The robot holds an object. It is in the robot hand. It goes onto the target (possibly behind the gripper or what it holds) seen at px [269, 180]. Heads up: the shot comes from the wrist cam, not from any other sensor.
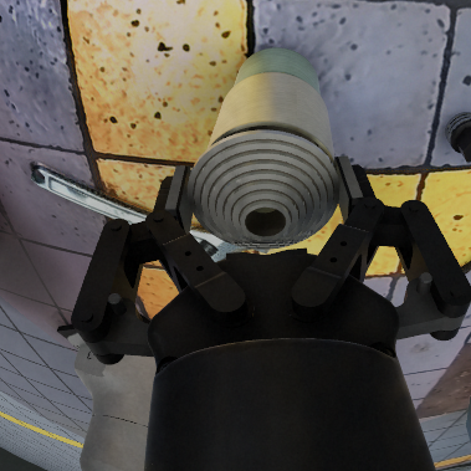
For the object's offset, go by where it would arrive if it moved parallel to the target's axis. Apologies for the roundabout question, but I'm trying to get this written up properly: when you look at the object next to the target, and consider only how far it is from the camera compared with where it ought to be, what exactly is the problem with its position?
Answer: It's too far from the camera
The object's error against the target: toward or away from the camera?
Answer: Away
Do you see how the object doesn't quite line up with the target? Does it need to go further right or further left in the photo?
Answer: It needs to go further right.
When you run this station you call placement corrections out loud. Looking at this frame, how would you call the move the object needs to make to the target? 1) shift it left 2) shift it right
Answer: 2
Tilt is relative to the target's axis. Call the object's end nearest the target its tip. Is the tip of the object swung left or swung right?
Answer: It's swung left.
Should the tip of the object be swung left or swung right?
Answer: It should be swung right.
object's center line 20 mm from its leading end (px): (265, 221)
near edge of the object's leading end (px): (269, 129)
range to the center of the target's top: 20.9 cm
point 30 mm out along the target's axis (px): (265, 222)
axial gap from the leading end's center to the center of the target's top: 7 mm
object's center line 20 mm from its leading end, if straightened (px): (261, 221)
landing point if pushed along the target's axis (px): (264, 184)
